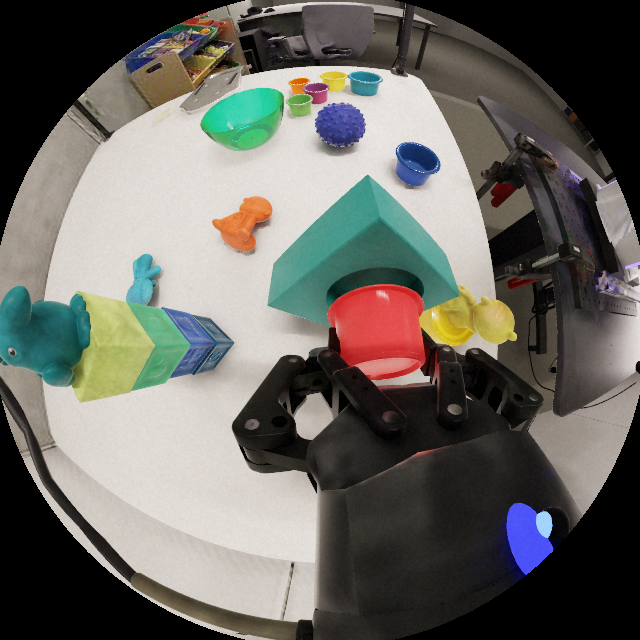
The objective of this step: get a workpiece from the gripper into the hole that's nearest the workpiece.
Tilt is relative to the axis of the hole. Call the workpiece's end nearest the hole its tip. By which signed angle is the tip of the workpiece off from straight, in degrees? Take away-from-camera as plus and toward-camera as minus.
+3°

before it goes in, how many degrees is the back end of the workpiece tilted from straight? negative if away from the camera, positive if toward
+3°

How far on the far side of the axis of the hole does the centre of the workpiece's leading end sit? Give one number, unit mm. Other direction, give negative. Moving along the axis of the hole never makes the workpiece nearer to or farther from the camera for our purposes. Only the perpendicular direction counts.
0.1

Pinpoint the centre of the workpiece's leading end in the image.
[376, 312]

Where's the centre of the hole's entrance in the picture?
[375, 298]

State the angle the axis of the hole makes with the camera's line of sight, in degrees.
60 deg

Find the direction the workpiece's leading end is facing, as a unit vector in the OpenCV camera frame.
[0.00, -0.88, 0.48]

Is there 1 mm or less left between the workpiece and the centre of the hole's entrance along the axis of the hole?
no

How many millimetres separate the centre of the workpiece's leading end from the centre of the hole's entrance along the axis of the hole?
11.5 mm

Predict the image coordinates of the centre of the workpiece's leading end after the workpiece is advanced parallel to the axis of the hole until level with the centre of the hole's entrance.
[374, 298]

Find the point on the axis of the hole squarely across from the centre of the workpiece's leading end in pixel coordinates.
[377, 312]
